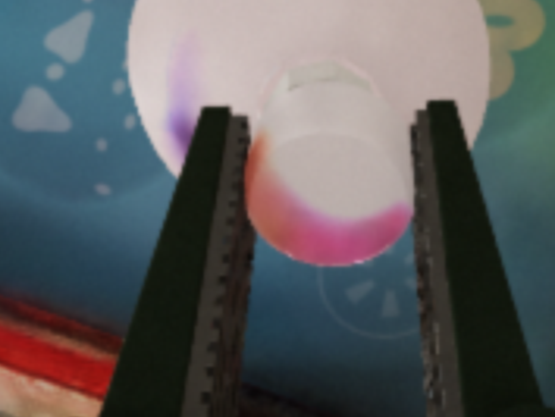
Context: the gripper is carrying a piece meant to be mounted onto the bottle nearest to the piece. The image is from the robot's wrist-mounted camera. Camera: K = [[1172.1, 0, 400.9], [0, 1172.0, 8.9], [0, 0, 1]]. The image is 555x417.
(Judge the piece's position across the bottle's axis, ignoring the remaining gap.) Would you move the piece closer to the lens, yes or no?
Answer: No
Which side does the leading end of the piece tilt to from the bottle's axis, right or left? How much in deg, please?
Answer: Right, 7 degrees
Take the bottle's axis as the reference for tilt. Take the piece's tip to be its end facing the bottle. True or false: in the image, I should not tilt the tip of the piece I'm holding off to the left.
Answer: False
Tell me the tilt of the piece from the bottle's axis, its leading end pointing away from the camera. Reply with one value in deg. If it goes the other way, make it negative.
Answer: -7
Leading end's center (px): (331, 153)
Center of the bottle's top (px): (325, 134)
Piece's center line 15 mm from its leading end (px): (330, 196)
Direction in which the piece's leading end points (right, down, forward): [-0.04, -0.34, 0.94]
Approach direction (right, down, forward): [-0.13, -0.20, 0.97]
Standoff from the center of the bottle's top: 17.4 mm
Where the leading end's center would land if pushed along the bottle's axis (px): (325, 123)
